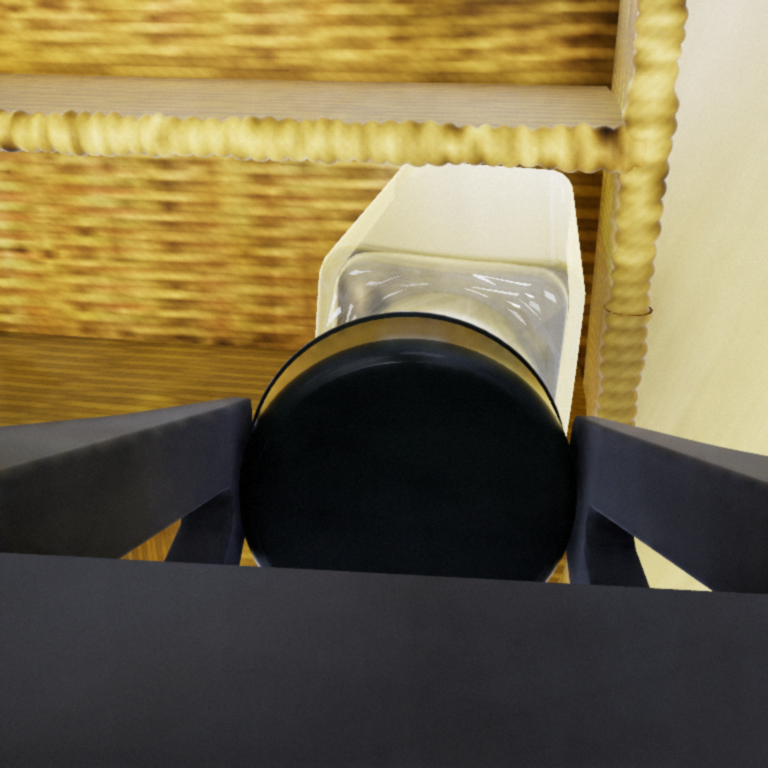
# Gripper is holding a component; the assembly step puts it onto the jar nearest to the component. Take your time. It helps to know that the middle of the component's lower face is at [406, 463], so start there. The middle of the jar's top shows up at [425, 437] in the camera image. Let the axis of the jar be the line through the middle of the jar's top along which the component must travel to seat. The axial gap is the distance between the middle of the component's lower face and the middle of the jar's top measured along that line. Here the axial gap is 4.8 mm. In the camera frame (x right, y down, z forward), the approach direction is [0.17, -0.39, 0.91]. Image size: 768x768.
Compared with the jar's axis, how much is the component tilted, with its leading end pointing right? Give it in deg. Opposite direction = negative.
-8
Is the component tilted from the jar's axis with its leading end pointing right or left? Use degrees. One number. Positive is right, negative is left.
-8
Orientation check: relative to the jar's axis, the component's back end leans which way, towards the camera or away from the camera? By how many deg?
towards, 6°
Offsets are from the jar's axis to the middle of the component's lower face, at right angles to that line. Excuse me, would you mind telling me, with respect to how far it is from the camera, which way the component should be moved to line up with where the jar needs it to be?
Nearer the camera
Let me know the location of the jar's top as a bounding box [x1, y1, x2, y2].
[297, 311, 562, 551]
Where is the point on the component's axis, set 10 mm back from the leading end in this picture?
[407, 496]
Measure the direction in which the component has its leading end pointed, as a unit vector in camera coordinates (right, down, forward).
[0.01, -0.33, 0.94]
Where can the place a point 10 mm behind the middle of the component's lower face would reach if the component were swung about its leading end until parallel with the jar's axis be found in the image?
[395, 500]
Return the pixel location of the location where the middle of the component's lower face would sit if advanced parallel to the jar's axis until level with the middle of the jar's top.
[411, 447]
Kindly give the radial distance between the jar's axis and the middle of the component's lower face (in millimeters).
2.8 mm
